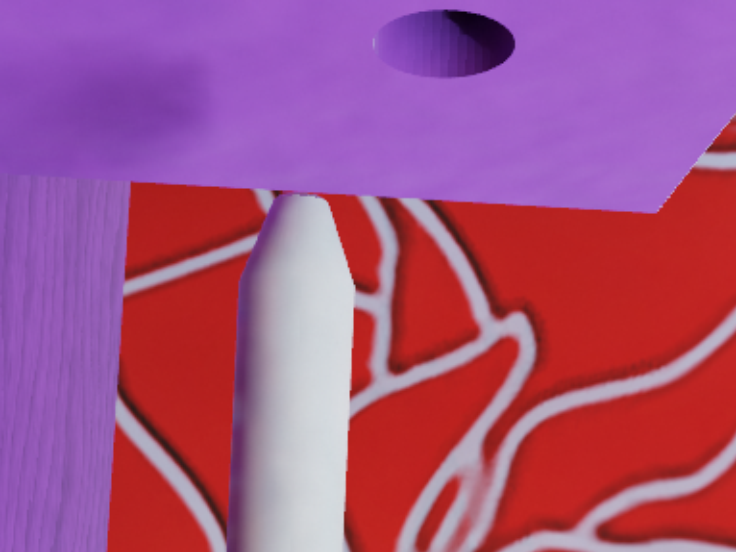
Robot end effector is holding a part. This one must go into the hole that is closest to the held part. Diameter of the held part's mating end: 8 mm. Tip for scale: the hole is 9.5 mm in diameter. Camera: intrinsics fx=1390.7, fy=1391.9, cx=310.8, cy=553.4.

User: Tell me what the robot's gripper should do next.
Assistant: Tilt the part's back end 7° toward the camera, pivoting on its leading end. Shift the part 9 mm right and 4 mm toward the camera. Then slide it straight in.
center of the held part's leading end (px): [300, 198]
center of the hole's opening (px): [443, 45]
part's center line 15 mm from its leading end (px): [290, 415]
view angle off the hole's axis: 63°
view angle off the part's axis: 76°
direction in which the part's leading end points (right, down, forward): [0.05, -1.00, -0.01]

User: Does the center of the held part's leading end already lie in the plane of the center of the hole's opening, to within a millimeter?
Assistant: no
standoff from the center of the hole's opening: 10 mm
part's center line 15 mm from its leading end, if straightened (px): [290, 411]
